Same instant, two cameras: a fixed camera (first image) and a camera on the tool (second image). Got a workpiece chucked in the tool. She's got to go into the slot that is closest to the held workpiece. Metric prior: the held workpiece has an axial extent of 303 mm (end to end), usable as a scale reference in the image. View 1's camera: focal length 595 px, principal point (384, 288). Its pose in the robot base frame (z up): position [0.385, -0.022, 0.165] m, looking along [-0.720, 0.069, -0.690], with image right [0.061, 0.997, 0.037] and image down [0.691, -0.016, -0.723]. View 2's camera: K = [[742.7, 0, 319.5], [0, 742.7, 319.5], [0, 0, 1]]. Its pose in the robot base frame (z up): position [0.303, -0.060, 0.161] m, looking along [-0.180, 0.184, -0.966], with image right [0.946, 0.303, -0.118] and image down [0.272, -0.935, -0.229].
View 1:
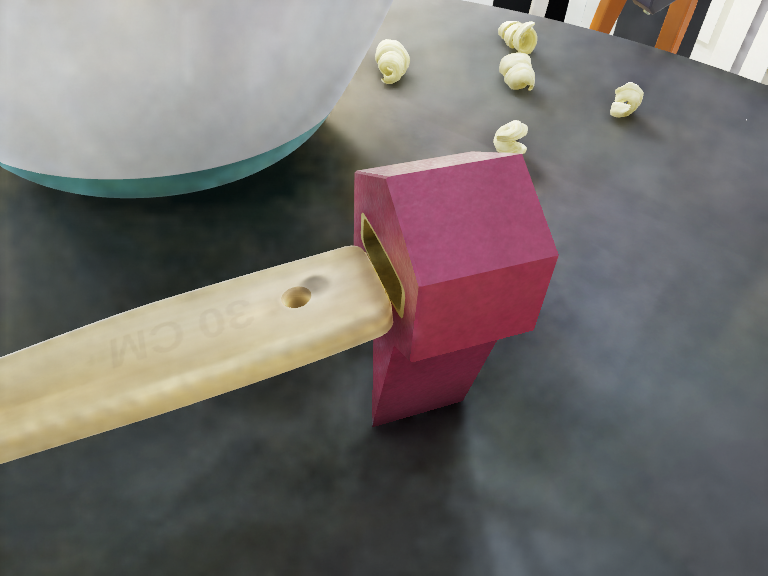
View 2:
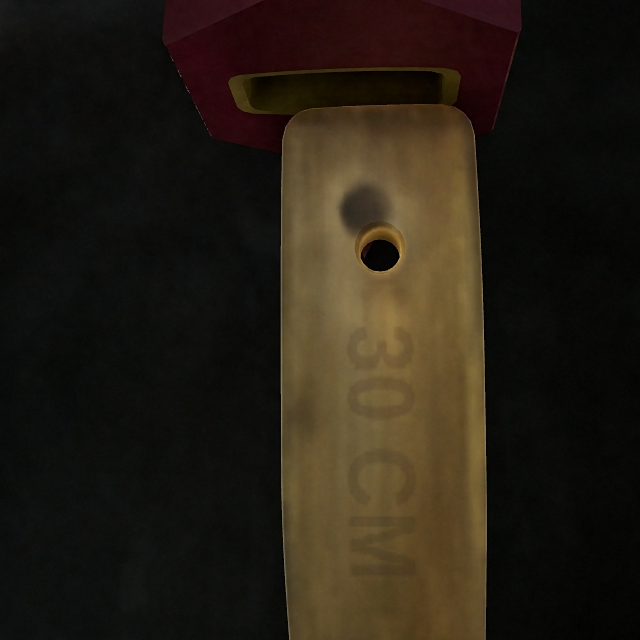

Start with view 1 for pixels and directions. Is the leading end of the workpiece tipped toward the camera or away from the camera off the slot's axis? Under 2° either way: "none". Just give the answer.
Toward
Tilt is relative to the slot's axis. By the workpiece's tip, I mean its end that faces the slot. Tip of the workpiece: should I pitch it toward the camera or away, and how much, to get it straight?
Away, 4°
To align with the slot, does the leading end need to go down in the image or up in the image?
Up
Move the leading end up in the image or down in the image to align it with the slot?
Up
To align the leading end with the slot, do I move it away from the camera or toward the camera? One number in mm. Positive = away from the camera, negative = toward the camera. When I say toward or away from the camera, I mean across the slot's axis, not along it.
1.3
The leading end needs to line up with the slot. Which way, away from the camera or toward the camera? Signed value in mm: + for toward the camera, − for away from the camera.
-1.3
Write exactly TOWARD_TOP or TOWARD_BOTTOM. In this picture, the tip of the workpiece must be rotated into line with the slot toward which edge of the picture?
TOWARD_BOTTOM
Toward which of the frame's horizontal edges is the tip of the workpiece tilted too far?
Toward the top edge
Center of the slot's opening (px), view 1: (381, 263)
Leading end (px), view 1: (379, 284)
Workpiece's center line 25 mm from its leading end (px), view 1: (275, 317)
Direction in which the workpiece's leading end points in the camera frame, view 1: [0.93, -0.30, 0.20]
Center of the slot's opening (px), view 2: (344, 92)
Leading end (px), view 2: (376, 113)
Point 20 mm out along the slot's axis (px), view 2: (341, 235)
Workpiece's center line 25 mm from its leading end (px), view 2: (378, 296)
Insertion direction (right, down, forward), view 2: [0.02, -0.97, 0.23]
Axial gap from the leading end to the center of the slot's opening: 1.9 mm
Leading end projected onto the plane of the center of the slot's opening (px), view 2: (376, 100)
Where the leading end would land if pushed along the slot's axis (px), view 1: (386, 282)
